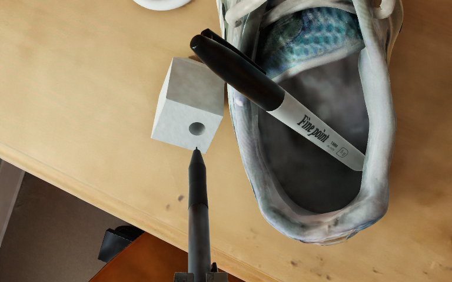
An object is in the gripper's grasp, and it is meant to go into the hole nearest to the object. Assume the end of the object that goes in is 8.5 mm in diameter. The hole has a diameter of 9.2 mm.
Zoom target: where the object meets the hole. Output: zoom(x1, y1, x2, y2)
zoom(160, 100, 270, 210)
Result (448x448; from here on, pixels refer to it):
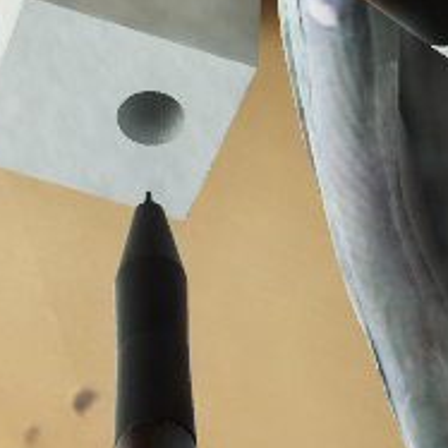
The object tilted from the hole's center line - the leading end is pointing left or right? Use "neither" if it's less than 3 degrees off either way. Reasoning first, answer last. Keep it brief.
Leading end at [148, 192]
30 mm back along its center line: [156, 334]
If it were straight, that would be at [134, 354]
The difference has a component of 19.8 px right
At about 8.55 px/mm, that's 19.8 / 8.55 = 2.3 mm
Its back end leans asin(2.3 / 30) = 4° that way, so its leading end points left
So: Left
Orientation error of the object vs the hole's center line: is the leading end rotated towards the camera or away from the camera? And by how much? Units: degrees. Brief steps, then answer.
If it were straight, the object would be seen about 40° from end-on
It's seen about 34° from end-on
Its back end leans 40 - 34 = 6° towards the camera, so its leading end points away from the camera
So: Away, 6 degrees
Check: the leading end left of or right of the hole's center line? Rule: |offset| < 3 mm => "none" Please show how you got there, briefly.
Leading end at [148, 192], hole at [151, 118]
Gap along the axis ≈ 12.5 mm
Pushed straight in, it lands at [153, 132]
Its miss has a component of 3.4 px right
Scale that way ≈ 7.53 px/mm
Offset = 3.4 / 7.53 = 0.5 mm
So: none
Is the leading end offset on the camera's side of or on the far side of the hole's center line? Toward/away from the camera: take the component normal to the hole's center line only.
Far side
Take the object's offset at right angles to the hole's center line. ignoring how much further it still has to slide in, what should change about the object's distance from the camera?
make it closer
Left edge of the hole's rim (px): [116, 115]
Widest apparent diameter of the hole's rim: 69 px
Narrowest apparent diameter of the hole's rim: 54 px
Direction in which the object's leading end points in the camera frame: [-0.08, -0.54, 0.84]
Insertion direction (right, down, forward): [0.01, -0.63, 0.78]
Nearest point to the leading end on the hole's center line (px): [145, 178]
